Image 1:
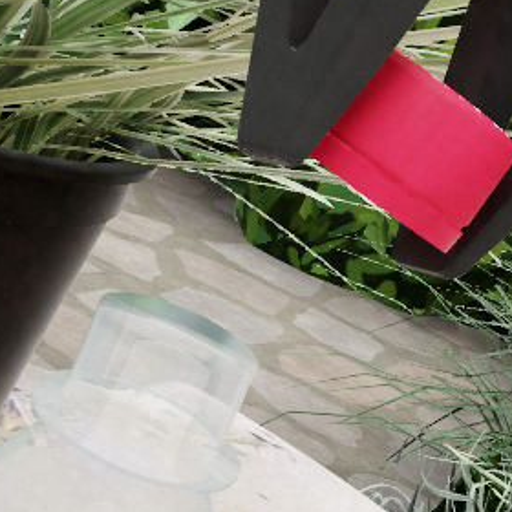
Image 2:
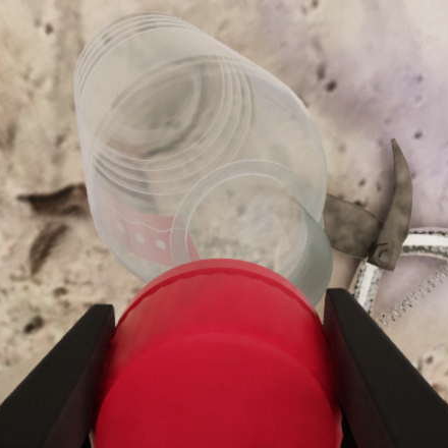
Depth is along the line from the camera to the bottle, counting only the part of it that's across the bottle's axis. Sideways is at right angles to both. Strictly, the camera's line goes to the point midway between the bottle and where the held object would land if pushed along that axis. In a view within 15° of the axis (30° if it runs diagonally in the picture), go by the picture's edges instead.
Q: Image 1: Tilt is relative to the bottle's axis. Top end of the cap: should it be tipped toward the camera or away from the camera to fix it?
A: toward

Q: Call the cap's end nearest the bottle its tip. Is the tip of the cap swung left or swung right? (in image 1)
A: It's swung left.

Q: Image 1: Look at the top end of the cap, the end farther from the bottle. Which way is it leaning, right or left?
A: Right

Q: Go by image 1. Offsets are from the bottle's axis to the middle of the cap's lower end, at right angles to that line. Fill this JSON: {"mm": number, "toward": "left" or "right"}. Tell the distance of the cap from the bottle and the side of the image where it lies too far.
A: {"mm": 14.6, "toward": "right"}

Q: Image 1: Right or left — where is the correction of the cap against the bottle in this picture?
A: Left

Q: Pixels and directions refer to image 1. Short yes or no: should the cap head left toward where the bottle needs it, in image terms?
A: Yes

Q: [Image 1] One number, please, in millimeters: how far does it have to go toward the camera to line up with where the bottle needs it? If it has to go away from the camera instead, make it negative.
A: +6.8 mm

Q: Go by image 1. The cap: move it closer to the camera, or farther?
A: Closer
